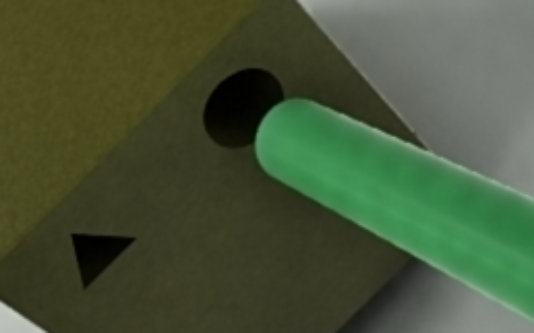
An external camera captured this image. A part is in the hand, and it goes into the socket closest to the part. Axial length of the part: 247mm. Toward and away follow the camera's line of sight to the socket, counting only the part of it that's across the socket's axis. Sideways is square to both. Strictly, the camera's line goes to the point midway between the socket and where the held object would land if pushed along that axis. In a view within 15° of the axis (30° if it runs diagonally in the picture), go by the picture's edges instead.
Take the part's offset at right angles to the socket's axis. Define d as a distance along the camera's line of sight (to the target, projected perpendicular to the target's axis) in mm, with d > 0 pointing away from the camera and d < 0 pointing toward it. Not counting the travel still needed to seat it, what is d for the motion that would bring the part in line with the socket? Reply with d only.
1.2
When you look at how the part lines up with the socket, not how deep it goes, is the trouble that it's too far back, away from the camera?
No
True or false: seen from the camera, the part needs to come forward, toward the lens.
False
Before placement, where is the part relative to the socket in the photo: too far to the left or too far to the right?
It's too far to the right.
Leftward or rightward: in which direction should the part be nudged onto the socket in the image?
Leftward
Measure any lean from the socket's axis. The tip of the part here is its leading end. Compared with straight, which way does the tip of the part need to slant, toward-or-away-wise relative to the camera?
Toward the camera
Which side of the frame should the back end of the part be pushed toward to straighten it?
Left
